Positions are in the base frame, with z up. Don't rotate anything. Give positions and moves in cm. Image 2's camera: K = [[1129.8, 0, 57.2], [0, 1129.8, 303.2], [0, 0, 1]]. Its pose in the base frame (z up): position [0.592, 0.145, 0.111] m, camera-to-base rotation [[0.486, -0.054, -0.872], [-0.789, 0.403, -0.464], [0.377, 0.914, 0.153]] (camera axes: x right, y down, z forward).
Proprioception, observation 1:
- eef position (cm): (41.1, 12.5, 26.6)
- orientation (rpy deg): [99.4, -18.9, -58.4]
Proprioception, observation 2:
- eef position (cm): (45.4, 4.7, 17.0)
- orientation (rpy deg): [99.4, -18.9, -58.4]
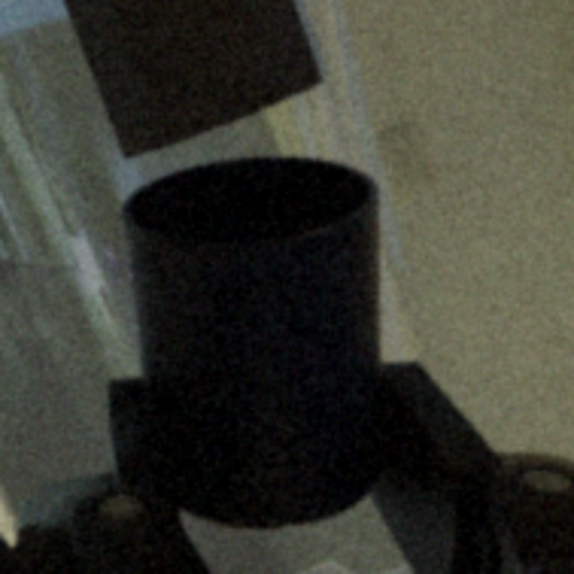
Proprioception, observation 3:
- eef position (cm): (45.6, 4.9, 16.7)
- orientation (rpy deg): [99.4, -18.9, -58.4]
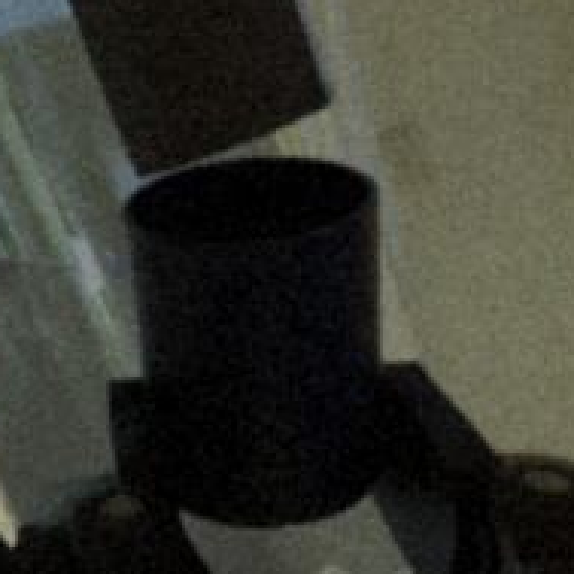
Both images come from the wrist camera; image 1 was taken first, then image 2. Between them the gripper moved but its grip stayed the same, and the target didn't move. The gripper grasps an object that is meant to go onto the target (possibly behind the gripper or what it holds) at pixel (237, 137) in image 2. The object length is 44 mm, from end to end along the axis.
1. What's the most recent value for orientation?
[99.4, -18.9, -58.4]

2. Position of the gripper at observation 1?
(41.1, 12.5, 26.6)
